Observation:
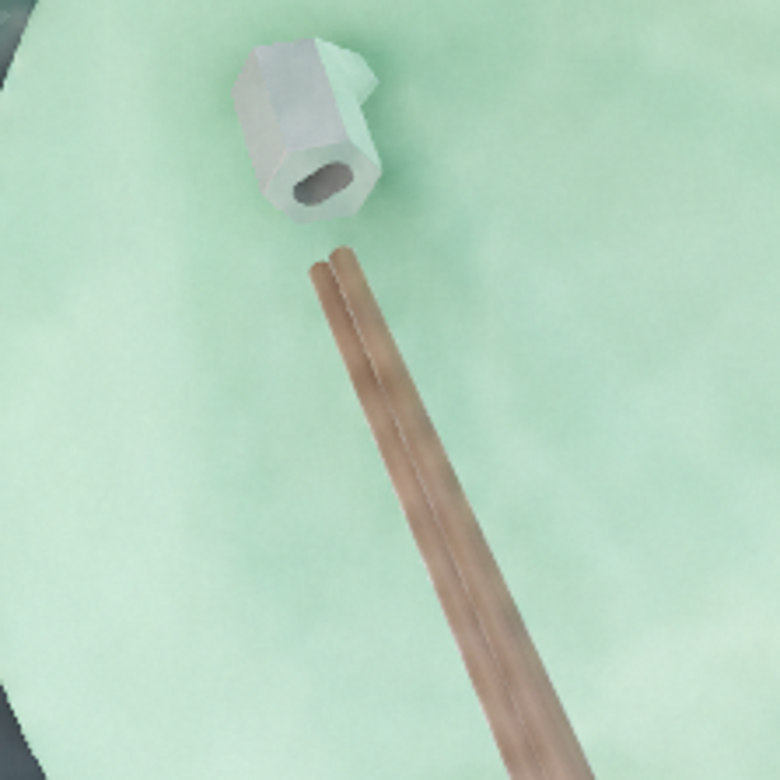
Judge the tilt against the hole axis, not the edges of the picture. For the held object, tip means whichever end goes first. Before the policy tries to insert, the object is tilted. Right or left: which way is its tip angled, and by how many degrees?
Left, 4.0 degrees
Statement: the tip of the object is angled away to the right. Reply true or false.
false
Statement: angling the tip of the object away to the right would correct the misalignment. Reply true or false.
true
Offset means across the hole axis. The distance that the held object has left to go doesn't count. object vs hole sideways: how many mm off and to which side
3 mm, left
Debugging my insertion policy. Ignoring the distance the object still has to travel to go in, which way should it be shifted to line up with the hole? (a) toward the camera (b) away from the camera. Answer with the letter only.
b
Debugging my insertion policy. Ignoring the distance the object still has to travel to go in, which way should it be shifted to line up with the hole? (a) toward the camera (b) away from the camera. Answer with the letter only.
b
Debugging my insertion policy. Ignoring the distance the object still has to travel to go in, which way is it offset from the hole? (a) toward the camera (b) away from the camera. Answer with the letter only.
a
